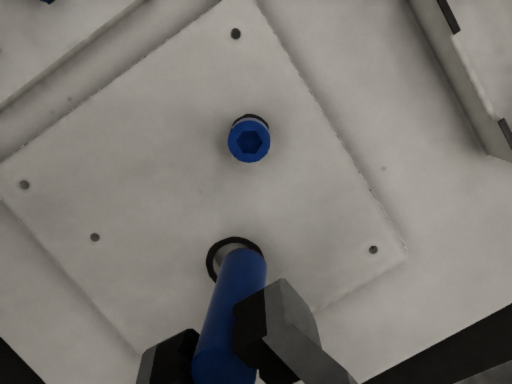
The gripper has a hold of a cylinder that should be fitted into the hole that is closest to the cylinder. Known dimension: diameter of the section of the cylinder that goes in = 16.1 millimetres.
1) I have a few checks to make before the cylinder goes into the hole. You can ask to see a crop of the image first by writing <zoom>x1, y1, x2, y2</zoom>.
<zoom>140, 184, 340, 384</zoom>
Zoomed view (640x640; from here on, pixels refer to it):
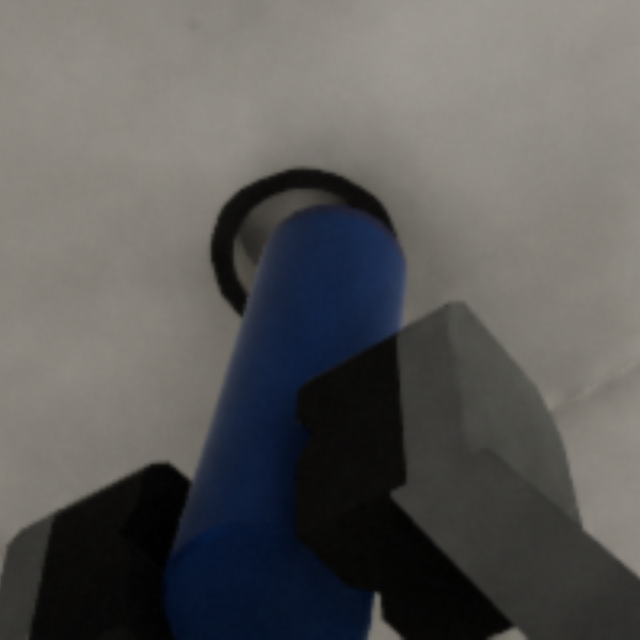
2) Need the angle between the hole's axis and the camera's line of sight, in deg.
26 deg
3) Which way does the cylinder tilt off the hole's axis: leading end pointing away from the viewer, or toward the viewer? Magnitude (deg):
toward, 4 deg
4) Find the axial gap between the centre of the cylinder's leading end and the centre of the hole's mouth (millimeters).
9 mm
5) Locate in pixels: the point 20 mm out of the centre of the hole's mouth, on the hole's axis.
(297, 343)
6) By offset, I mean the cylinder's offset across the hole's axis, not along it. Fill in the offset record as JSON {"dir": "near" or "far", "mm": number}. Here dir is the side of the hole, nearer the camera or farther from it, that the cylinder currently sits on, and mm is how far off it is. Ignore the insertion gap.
{"dir": "near", "mm": 3}
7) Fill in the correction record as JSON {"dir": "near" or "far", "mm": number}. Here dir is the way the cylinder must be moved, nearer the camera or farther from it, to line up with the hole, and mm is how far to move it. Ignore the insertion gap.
{"dir": "far", "mm": 3}
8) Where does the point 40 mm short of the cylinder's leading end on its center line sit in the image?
(279, 516)
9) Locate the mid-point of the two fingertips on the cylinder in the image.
(282, 448)
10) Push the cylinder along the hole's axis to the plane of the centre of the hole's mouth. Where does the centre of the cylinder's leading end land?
(336, 232)
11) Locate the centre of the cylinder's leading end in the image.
(334, 267)
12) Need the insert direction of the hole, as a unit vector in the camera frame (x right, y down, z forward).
[0.00, -0.28, 0.96]
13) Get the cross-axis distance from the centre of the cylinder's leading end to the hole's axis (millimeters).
5 mm
